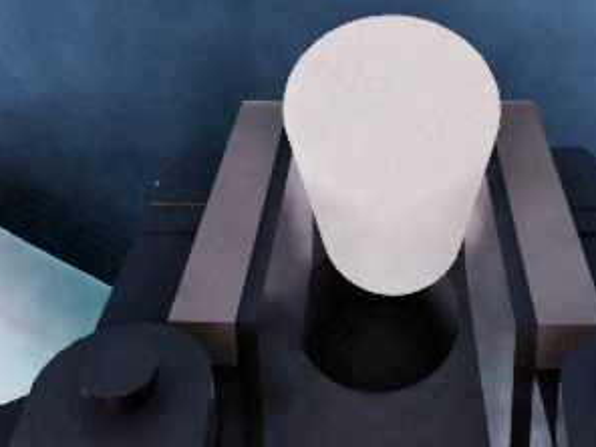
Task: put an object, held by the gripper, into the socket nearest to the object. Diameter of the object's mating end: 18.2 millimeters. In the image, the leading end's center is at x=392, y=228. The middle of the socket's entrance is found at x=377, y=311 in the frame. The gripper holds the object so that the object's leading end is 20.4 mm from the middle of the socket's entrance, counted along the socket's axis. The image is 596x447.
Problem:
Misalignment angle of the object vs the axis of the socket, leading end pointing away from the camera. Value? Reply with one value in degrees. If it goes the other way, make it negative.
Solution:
+10.3
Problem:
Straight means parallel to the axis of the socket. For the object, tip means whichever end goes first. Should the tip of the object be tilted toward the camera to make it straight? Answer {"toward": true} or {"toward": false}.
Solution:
{"toward": true}
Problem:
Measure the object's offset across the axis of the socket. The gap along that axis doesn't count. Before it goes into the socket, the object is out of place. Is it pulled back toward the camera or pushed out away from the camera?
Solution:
Pulled back
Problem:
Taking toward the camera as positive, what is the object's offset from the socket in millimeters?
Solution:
1.7 mm
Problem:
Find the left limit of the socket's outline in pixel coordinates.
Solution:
x=294, y=312
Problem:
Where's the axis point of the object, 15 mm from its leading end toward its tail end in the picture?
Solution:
x=391, y=163
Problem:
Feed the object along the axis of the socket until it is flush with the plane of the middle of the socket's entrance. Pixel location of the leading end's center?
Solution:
x=393, y=323
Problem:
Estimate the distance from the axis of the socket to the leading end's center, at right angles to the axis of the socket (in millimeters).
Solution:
2.7
